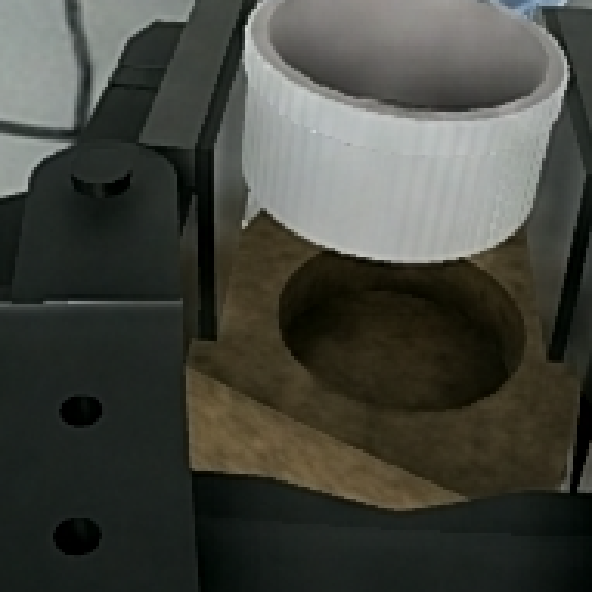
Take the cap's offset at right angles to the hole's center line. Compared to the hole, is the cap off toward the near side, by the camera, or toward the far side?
Toward the near side, 9.8 mm.
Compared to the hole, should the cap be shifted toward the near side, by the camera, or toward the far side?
Toward the far side, 9.8 mm.
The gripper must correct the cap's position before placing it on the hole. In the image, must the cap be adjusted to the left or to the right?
To the right
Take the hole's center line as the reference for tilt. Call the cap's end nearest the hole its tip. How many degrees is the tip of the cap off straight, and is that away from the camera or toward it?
3.7°, toward the camera
